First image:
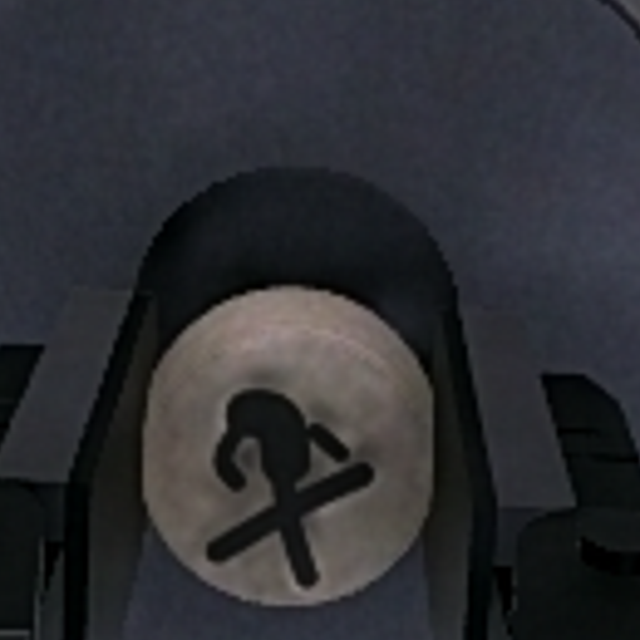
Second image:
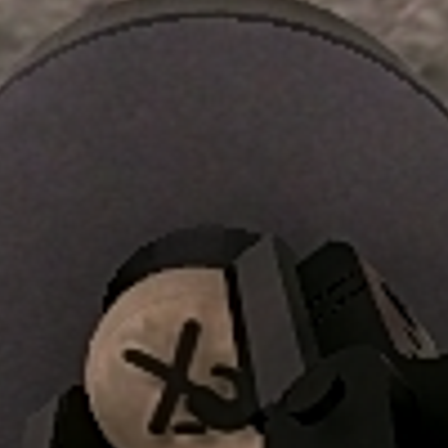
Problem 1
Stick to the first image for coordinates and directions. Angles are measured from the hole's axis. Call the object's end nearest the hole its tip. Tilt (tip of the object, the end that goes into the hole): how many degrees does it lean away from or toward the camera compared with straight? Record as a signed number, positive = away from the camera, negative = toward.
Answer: 4°
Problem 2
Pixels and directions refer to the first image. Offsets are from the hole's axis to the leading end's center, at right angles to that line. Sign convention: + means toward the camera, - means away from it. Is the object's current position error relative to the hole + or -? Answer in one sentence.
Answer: The error is -.
